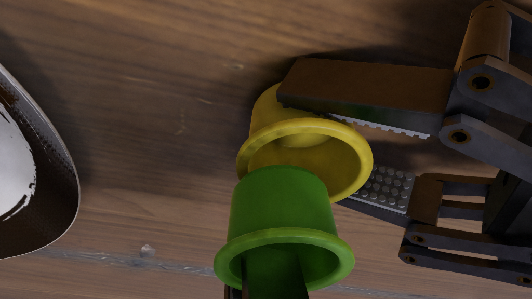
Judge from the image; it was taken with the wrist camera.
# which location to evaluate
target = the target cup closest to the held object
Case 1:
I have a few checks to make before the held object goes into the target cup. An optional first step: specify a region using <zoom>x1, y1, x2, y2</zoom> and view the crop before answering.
<zoom>170, 39, 430, 299</zoom>
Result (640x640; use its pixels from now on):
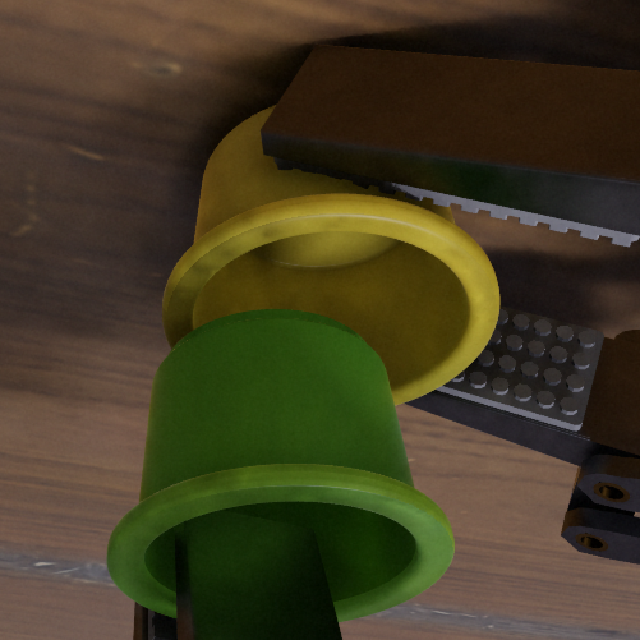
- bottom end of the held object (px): (268, 374)
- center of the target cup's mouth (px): (328, 329)
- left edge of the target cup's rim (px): (190, 335)
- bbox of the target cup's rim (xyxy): [191, 234, 468, 404]
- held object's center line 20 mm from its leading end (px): (275, 480)
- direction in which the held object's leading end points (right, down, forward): [-0.03, -0.75, 0.66]
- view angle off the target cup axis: 53°
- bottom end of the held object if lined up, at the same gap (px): (329, 337)
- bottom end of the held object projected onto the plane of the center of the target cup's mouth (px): (268, 366)
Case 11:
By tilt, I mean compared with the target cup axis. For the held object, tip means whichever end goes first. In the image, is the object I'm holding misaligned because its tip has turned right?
No
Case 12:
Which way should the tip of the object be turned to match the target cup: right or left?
Right
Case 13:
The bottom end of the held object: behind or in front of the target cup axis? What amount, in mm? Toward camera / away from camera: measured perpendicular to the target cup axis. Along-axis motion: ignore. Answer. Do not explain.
9.6 mm behind
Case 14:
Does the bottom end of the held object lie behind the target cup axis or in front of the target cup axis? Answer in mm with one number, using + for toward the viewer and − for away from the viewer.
-9.6
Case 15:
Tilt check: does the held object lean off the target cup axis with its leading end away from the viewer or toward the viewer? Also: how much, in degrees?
0°
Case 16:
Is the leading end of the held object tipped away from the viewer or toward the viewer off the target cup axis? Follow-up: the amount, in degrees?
0°
